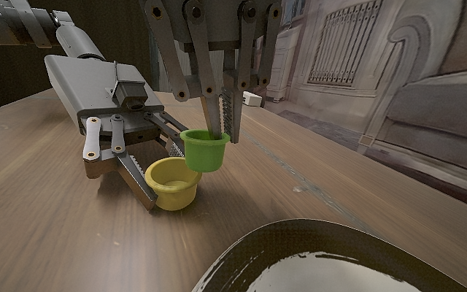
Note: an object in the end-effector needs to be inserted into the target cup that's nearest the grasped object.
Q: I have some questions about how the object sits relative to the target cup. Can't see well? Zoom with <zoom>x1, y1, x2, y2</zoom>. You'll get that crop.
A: <zoom>100, 110, 260, 270</zoom>
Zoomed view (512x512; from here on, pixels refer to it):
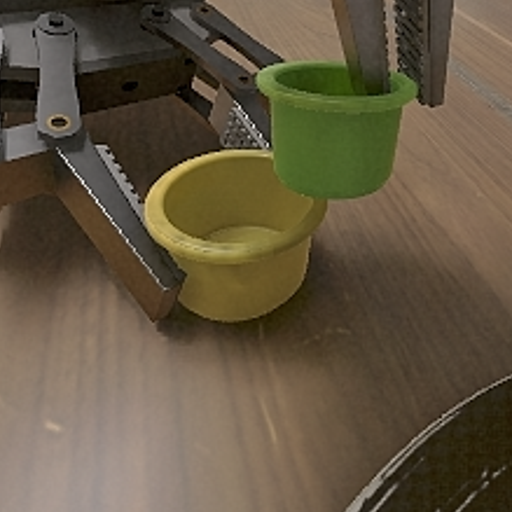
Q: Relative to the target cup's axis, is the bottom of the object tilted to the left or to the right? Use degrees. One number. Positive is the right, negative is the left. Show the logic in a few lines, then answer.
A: Bottom at (334, 174)
30 mm back along its center line: (338, 90)
If it were straight, that would be at (342, 96)
The difference has a component of 2.1 px to the left
At about 3.17 px/mm, that's 2.1 / 3.17 = 0.7 mm
Its tail end leans asin(0.7 / 30) = 1° that way, so its bottom points to the right
So: +1
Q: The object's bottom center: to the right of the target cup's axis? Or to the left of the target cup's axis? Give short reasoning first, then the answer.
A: Bottom at (334, 174), target cup at (241, 192)
Gap along the axis ≈ 4.6 mm
Pushed straight in, it lands at (332, 185)
Its miss has a component of 90.4 px to the right
Scale that way ≈ 3.11 px/mm
Offset = 90.4 / 3.11 = 29.1 mm
So: right
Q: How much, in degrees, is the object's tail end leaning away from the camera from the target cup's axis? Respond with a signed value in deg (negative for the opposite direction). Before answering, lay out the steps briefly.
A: If it were straight, the object would be seen about 55° from end-on
It's seen about 64° from end-on
Its tail end leans 64 - 55 = 9° further from the camera, so its bottom points nearer to the camera
So: +9
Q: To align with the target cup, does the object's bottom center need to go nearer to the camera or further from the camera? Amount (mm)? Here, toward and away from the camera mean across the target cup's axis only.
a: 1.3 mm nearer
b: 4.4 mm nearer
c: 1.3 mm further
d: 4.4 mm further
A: b
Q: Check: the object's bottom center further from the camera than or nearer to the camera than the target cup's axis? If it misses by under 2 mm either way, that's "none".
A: further
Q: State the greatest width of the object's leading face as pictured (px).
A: 108
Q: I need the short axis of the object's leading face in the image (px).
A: 47
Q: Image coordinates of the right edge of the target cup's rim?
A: (314, 193)
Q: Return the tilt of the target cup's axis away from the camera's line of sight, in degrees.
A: 53
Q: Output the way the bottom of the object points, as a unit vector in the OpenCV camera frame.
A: [-0.11, 0.95, 0.30]
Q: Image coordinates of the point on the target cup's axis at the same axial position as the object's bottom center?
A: (241, 181)
